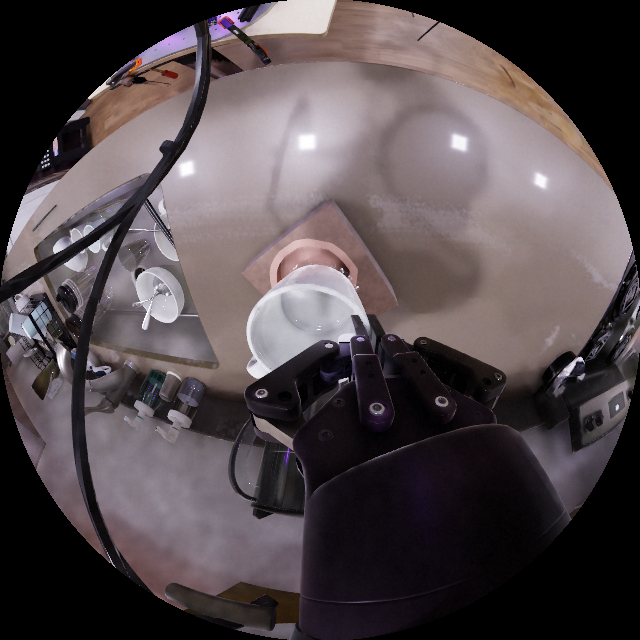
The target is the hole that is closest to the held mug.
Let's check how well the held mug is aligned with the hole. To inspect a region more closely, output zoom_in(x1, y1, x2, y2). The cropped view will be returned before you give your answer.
zoom_in(250, 190, 430, 370)
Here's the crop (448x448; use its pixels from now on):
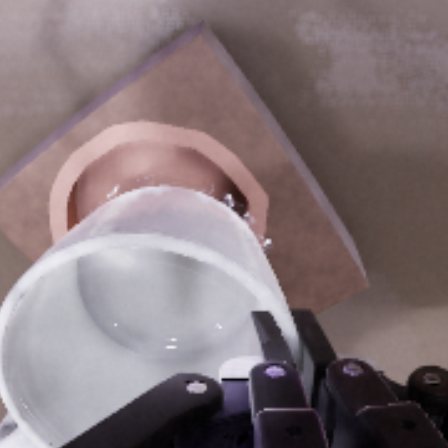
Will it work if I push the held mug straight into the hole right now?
Not yet. Tilt the held mug's tail end 8 deg to the far side, pivoting on its leading end. Shift the held mug 8 mm left. Then push it straight in.
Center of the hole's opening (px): [156, 228]
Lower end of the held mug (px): [168, 274]
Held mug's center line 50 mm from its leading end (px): [153, 346]
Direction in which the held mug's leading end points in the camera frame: [0.08, -0.52, 0.85]
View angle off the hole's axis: 30 deg
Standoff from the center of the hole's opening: 33 mm
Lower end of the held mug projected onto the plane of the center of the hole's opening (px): [175, 232]
